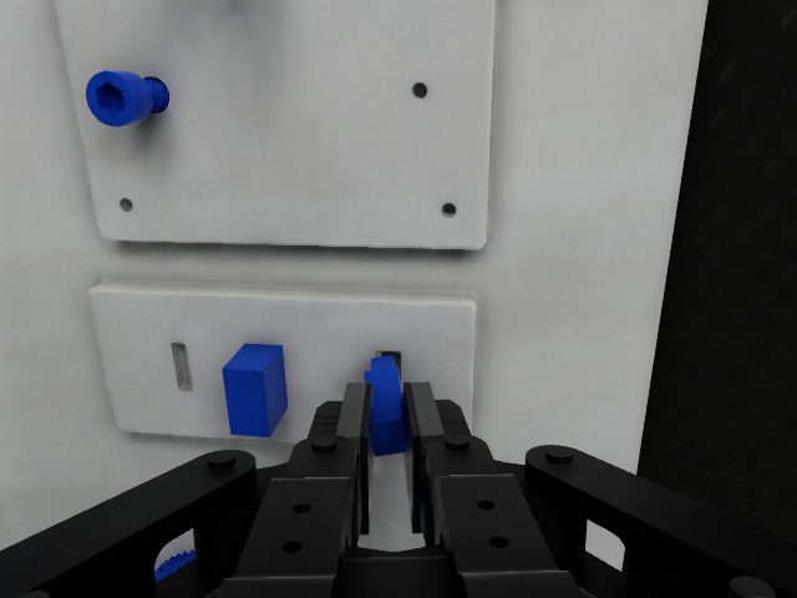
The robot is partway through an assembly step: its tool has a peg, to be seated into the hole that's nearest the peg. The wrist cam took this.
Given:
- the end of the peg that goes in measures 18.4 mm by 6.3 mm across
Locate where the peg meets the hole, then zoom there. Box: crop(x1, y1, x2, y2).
crop(290, 320, 430, 460)
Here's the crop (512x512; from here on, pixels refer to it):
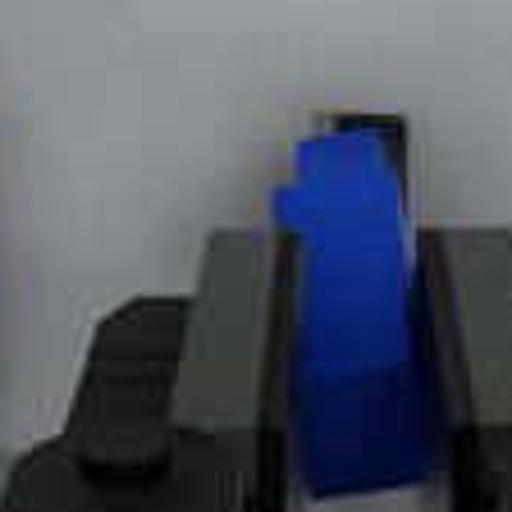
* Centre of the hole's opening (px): x=360, y=224
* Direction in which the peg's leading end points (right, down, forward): [-0.03, -0.37, 0.93]
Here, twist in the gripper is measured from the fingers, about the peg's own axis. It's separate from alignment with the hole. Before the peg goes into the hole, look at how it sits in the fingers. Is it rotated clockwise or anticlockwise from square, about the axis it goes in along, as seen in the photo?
It's rotated anticlockwise from square.
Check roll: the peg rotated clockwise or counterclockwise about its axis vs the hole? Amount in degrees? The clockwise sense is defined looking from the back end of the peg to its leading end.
9° counterclockwise
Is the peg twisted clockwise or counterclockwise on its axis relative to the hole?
Counterclockwise
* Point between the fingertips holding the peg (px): x=361, y=396
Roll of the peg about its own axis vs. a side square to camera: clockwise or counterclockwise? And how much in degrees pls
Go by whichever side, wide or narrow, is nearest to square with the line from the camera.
9° counterclockwise
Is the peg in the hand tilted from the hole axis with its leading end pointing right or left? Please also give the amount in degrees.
9° left
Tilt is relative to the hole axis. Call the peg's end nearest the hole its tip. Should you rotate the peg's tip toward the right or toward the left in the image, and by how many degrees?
Toward the right, 9°
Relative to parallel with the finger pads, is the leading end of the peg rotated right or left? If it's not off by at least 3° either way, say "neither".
neither
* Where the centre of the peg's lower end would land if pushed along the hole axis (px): x=361, y=222
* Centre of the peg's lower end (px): x=357, y=236
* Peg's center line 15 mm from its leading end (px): x=359, y=339
